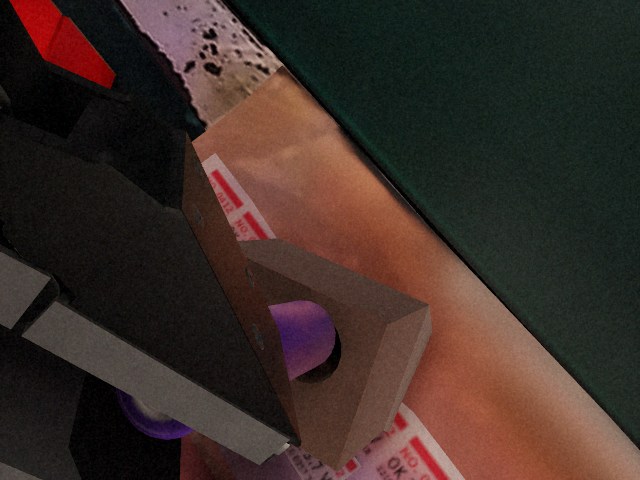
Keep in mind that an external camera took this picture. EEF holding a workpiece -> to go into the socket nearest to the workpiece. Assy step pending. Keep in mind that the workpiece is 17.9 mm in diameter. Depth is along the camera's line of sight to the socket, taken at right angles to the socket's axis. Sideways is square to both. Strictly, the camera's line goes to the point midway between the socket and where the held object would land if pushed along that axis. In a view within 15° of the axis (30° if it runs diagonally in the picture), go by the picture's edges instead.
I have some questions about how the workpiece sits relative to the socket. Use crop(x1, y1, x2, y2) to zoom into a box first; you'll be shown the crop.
crop(210, 230, 420, 440)
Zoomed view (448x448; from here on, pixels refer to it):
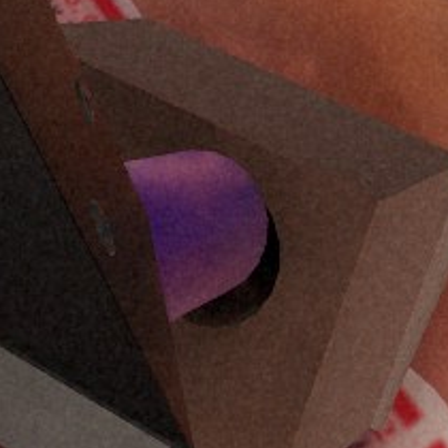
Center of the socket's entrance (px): (206, 246)
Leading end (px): (201, 221)
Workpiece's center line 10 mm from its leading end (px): (171, 232)
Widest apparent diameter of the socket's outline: 165 px
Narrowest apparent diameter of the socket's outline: 138 px
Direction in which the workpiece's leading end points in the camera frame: [0.33, 0.04, 0.94]
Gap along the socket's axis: 9 mm
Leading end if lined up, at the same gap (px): (172, 260)
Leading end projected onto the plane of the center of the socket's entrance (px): (234, 209)
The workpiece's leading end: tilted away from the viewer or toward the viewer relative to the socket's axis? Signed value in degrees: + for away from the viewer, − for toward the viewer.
10
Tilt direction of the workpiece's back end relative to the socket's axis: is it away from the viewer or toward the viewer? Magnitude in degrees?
Toward, 10°
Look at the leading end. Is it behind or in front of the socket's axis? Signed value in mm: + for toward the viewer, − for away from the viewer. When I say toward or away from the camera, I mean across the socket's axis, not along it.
6
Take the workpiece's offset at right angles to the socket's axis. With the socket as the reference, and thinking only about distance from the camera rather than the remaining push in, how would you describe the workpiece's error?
Closer to the camera than the target
